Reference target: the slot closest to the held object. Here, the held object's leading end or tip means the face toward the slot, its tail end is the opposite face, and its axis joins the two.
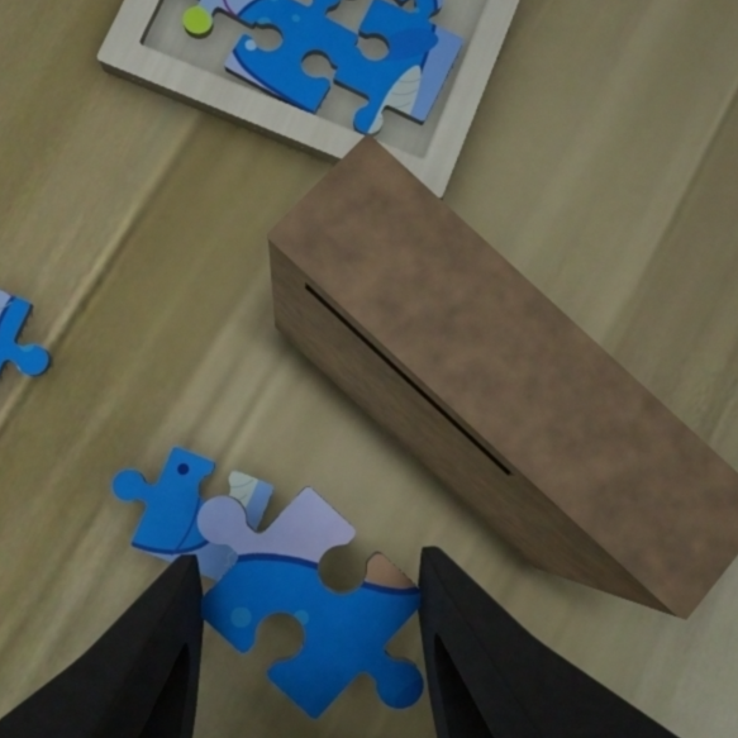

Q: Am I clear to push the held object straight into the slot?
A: No. Swing the held object's tail end 5° towards the camera, pivoting on its leading end. Roll it 2° counterclockwise, as seen from its tail end. Shift the held object 14.5 mm left and 0.9 mm away from the camera. Then guide it straight in.
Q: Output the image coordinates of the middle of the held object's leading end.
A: (367, 540)
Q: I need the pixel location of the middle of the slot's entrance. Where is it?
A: (407, 379)
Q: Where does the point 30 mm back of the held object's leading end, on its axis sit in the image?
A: (255, 661)
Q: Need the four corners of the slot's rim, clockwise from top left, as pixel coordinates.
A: (305, 281), (514, 475), (507, 475), (304, 287)
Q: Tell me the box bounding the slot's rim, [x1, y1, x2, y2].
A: [304, 281, 514, 475]
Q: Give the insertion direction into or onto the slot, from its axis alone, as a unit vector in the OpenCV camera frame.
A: [0.68, -0.73, 0.12]
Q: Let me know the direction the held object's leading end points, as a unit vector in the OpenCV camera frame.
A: [0.68, -0.73, 0.03]
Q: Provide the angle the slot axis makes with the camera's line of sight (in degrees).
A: 75°
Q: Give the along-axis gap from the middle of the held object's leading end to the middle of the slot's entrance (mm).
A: 27.8 mm
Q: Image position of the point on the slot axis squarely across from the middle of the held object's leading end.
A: (309, 486)
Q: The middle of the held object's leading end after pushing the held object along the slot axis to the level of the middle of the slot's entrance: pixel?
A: (466, 429)
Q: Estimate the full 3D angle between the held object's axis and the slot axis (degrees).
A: 5°
